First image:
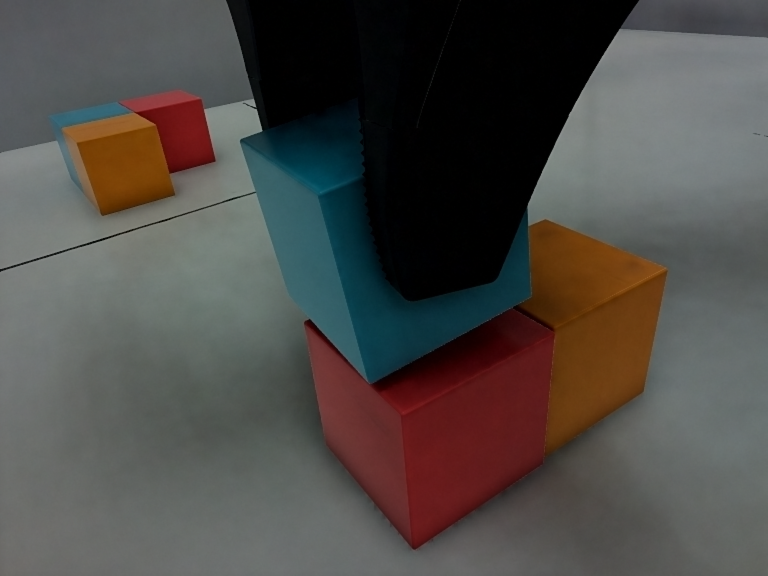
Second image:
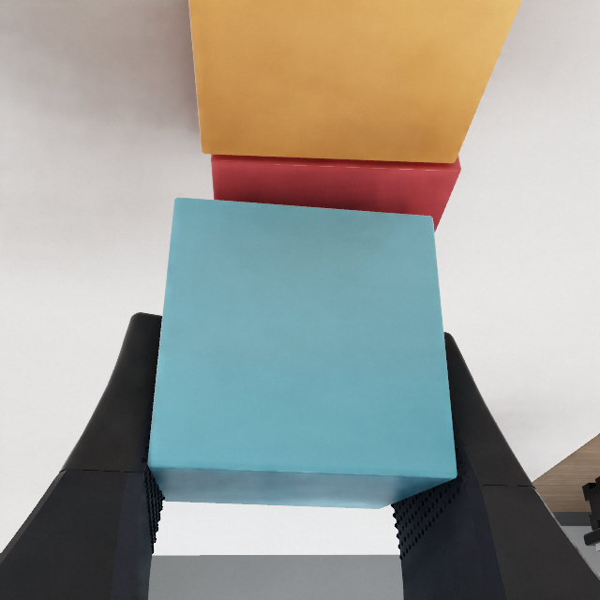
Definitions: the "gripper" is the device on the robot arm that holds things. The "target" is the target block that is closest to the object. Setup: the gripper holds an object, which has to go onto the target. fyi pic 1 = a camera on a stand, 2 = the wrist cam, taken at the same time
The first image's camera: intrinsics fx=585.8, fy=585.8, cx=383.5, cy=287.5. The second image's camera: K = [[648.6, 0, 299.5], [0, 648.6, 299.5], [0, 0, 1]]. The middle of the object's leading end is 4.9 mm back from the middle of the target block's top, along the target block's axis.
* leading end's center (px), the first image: (402, 296)
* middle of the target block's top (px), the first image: (423, 326)
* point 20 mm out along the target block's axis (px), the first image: (419, 245)
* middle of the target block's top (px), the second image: (325, 240)
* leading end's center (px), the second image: (290, 264)
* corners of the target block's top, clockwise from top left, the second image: (208, 160), (464, 168), (410, 298), (219, 294)
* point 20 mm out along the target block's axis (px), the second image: (329, 337)
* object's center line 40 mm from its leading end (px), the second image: (287, 493)
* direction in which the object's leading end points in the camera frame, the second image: [0.00, -0.91, 0.41]
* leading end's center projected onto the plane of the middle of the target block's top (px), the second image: (290, 241)
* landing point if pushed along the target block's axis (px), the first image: (403, 315)

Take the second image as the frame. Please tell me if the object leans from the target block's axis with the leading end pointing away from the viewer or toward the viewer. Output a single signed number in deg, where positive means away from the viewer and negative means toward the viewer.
-7

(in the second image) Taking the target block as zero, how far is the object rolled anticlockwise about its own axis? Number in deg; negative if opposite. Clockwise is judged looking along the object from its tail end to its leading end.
-4

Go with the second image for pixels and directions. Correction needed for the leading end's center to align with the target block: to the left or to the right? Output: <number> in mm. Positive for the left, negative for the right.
-7

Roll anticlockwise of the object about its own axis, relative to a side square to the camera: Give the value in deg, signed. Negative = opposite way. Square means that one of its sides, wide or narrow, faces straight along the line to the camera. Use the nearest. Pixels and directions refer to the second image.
-7

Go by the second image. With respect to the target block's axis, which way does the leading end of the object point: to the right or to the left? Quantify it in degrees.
right, 1°

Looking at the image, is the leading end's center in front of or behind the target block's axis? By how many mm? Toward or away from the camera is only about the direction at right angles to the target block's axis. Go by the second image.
0 mm
